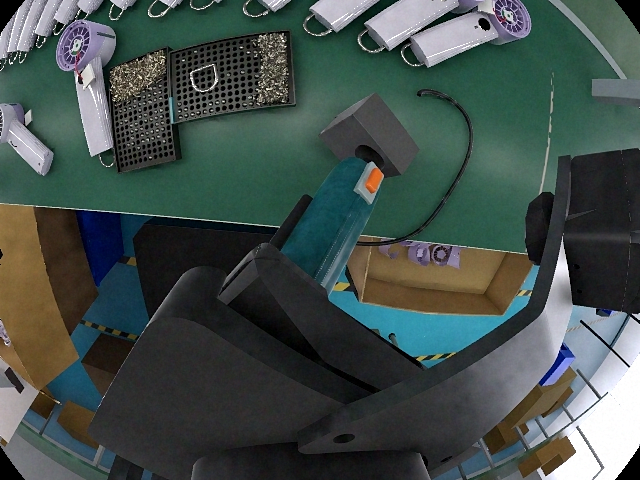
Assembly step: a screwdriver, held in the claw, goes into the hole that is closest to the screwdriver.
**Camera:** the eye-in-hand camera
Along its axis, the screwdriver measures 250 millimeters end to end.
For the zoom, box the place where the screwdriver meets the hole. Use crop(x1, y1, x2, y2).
crop(280, 110, 420, 250)
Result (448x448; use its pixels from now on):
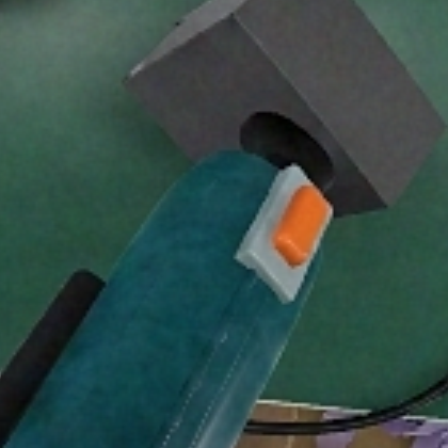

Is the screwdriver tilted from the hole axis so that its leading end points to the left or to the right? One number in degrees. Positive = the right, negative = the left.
-6

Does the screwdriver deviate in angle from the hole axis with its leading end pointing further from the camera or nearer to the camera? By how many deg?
further, 19°

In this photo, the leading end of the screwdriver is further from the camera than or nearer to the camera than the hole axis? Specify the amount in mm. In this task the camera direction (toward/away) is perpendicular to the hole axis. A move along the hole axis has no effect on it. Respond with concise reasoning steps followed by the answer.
Leading end at (276,166), hole at (285,155)
Gap along the axis ≈ 4.9 mm
Pushed straight in, it lands at (286,154)
Its miss has a component of 1.1 px nearer to the camera
Scale that way ≈ 2.19 px/mm
Offset = 1.1 / 2.19 = 0.5 mm
Answer: nearer, 0.5 mm

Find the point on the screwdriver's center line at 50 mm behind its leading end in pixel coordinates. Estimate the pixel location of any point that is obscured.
(204,295)

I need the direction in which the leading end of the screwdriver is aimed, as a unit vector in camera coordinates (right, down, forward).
[0.42, -0.73, 0.53]

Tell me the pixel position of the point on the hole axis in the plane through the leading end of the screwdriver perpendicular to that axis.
(275,167)
